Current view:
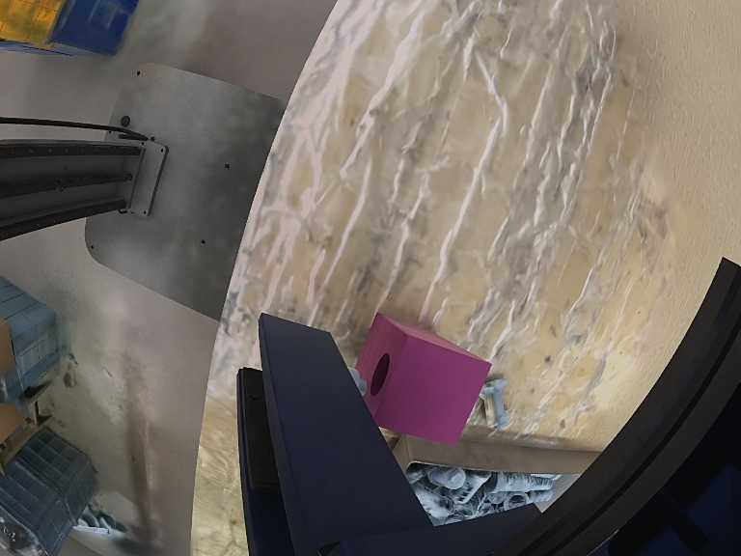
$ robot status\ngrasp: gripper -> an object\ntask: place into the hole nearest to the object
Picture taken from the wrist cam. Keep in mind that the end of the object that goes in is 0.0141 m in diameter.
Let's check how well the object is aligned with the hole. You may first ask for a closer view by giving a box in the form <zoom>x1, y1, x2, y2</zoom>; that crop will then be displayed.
<zoom>300, 320, 420, 440</zoom>
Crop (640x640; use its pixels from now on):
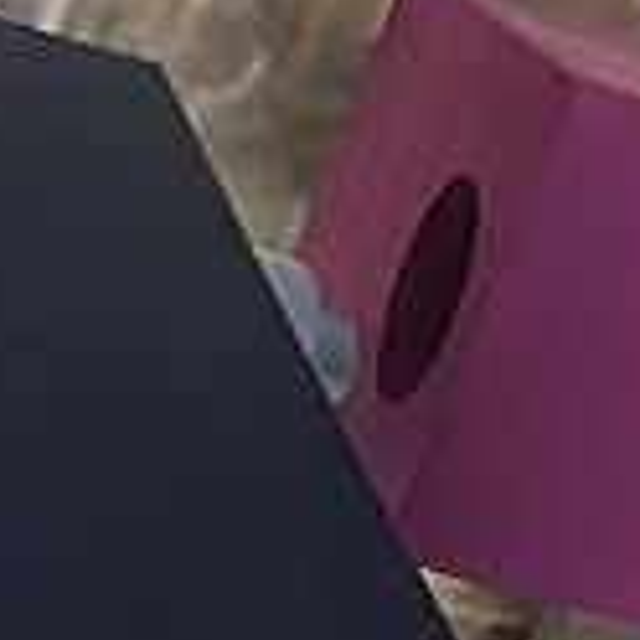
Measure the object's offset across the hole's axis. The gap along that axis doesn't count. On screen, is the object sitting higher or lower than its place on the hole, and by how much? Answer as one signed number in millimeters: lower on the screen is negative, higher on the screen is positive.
-7.8 mm
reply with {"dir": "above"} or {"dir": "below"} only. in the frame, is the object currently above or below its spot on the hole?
{"dir": "below"}
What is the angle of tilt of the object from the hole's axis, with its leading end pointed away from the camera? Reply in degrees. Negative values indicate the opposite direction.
7.9
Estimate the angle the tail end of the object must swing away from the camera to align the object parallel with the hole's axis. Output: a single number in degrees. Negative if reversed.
7.9
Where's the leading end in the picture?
[332, 376]
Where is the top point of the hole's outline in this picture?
[464, 173]
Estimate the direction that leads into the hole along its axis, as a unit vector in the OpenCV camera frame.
[0.92, 0.37, 0.15]
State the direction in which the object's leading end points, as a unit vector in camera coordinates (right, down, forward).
[0.88, 0.38, 0.28]
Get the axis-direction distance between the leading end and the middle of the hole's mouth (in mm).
4.0 mm
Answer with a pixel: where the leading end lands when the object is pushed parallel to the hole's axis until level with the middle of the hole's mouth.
[384, 393]
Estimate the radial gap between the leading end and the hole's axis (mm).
8.0 mm
